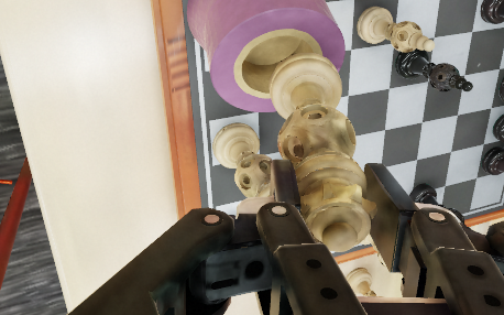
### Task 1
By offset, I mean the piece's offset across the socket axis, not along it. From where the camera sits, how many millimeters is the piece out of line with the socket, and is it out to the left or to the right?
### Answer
9.4 mm, to the right
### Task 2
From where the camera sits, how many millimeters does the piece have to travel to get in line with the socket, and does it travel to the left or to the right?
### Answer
9.4 mm, to the left
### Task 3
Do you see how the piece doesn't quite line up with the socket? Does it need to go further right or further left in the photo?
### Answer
It needs to go further left.
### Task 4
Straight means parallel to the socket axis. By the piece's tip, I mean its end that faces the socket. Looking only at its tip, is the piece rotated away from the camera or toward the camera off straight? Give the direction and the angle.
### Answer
Away from the camera, 21°
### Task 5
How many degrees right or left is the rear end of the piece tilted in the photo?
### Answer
2° left.
